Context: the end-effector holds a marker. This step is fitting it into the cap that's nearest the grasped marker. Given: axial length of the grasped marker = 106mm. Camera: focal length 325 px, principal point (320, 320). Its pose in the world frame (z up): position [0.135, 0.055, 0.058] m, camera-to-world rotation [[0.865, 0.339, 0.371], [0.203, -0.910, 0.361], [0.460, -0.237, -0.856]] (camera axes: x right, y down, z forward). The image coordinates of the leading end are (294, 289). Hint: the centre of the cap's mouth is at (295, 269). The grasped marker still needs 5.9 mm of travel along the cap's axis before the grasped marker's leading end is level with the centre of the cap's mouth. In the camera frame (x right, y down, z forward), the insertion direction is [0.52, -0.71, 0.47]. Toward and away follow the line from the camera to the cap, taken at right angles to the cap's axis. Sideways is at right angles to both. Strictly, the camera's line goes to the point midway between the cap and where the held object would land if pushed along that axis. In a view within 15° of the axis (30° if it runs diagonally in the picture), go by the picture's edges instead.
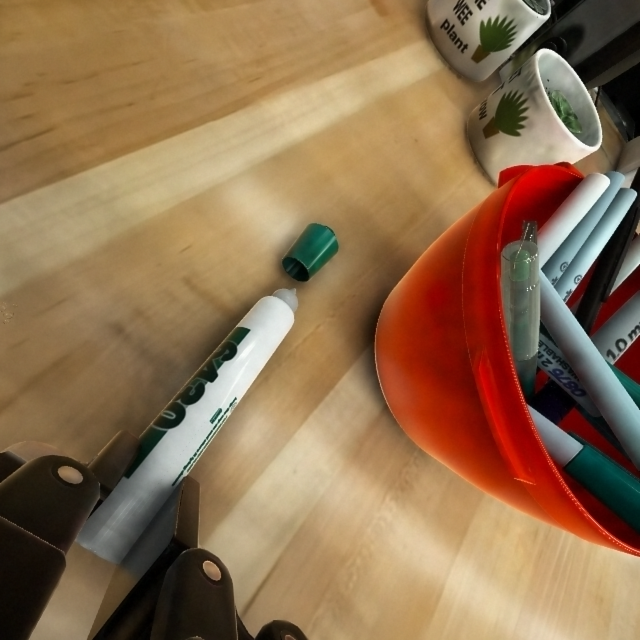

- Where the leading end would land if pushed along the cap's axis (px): (301, 280)
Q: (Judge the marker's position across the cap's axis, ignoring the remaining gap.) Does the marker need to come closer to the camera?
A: Yes.
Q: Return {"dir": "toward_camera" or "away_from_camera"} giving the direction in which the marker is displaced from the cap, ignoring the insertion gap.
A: {"dir": "away_from_camera"}
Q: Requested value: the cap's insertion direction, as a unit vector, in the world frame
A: [0.39, 0.92, 0.00]
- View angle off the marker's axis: 50°
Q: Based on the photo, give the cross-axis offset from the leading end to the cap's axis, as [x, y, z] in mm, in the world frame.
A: [-5.1, 2.1, 3.1]
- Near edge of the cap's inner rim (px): (301, 262)
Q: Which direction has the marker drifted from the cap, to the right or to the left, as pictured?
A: It has drifted to the right.
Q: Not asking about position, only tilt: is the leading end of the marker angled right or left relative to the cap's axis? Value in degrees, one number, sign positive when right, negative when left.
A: -1
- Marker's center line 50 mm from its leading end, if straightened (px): (220, 377)
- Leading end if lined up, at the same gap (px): (288, 278)
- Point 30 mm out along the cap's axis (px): (254, 317)
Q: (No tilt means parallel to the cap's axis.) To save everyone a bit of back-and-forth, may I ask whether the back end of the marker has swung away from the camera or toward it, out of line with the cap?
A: Toward
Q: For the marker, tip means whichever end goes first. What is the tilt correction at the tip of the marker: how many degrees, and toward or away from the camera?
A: 10° toward the camera
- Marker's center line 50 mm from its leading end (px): (227, 374)
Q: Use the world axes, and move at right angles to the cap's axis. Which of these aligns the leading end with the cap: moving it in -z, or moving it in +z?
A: +z
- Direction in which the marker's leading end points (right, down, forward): [0.43, -0.66, 0.62]
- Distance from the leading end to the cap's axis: 6 mm
